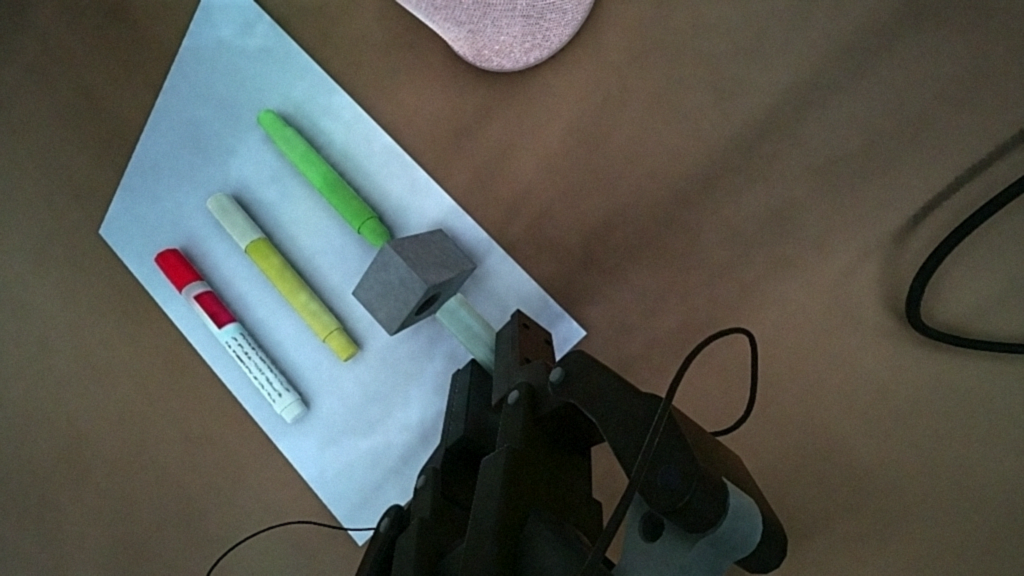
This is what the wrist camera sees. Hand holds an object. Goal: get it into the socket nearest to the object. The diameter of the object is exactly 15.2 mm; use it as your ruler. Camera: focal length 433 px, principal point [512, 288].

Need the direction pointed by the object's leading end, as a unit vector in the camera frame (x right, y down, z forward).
[-0.70, -0.71, 0.09]
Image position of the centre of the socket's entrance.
[428, 303]
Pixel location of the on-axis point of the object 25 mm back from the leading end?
[486, 345]
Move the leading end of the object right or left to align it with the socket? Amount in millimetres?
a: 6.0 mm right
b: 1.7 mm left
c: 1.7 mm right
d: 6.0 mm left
d
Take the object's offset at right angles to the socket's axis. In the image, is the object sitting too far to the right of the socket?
Yes
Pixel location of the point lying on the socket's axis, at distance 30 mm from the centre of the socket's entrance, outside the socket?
[472, 350]
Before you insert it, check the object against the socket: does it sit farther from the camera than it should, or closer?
Closer
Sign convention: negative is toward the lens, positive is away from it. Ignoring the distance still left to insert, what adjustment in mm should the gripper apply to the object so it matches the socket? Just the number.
9.7
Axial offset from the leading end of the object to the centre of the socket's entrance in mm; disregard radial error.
8.5 mm
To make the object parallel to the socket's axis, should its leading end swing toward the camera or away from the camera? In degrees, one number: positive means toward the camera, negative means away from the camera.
-2
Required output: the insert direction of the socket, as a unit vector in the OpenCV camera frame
[-0.70, -0.71, 0.12]
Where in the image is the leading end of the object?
[447, 304]
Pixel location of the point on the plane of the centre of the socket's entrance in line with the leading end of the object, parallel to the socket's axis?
[434, 291]
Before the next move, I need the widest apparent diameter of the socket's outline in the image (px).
36 px
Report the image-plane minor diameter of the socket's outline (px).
8 px
